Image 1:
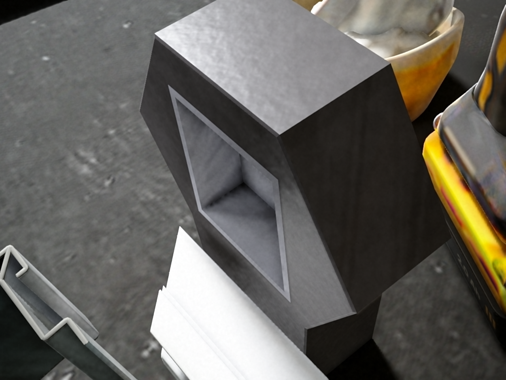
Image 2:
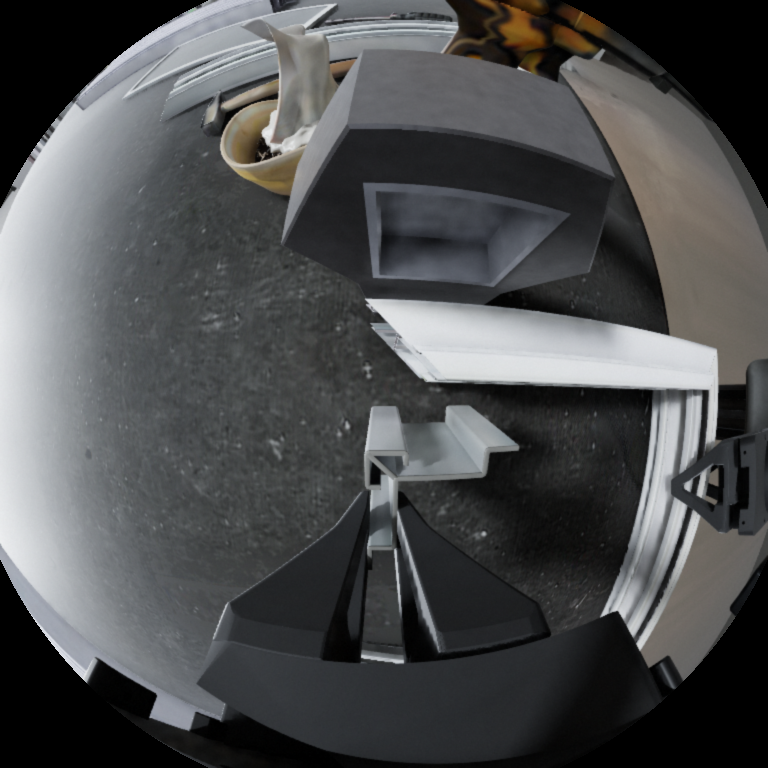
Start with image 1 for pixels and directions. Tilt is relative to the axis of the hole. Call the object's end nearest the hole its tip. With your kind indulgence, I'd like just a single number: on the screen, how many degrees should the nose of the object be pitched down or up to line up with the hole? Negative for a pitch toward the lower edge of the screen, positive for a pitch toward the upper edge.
-7°
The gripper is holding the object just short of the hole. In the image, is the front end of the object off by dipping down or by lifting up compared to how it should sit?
up
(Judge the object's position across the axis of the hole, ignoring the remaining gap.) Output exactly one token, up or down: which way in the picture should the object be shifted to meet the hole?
up
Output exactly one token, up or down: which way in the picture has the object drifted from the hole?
down
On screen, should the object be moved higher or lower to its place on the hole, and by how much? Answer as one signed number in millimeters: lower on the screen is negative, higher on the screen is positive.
+8.2 mm
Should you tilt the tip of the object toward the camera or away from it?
away
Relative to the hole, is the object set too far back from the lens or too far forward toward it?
Too far back from the lens, 16.9 mm.
